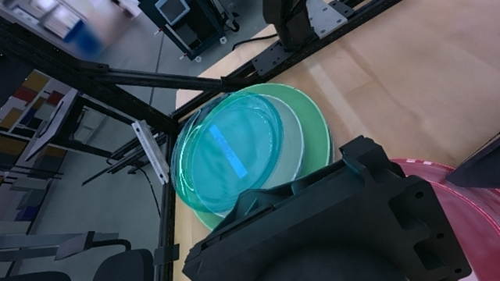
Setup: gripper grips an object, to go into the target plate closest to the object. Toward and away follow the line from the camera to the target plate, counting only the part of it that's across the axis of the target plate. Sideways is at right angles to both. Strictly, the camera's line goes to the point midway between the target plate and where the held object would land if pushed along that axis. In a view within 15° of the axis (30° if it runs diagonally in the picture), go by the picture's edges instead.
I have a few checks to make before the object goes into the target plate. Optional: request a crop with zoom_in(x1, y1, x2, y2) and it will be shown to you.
zoom_in(100, 21, 360, 281)
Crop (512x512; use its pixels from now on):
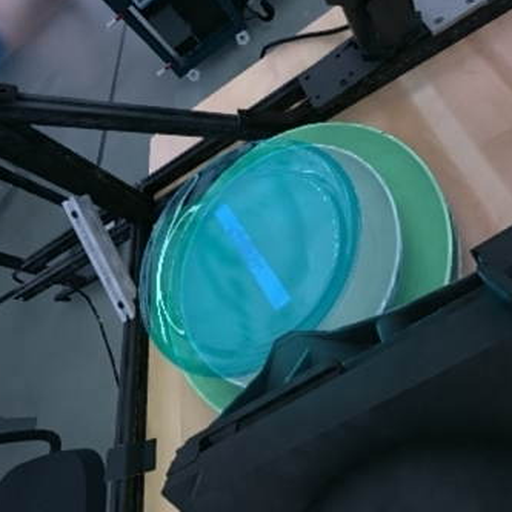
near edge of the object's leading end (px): x=324, y=299
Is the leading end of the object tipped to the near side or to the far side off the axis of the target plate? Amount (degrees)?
far side, 3°
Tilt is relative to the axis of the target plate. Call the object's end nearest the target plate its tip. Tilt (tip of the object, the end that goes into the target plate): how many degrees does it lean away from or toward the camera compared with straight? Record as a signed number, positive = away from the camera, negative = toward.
3°
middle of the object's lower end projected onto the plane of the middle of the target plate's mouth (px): x=281, y=269
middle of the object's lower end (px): x=248, y=249
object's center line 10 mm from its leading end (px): x=240, y=243
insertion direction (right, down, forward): [0.48, 0.39, 0.78]
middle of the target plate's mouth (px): x=272, y=252
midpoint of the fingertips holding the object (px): x=288, y=339
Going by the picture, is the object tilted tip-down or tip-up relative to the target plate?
tip-down
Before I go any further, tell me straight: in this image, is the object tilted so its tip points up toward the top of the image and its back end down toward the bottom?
No
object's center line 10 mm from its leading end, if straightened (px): x=239, y=244
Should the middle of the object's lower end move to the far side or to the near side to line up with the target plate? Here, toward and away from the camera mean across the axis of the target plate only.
far side
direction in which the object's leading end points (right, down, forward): [0.41, 0.41, 0.81]
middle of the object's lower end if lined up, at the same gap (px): x=239, y=230
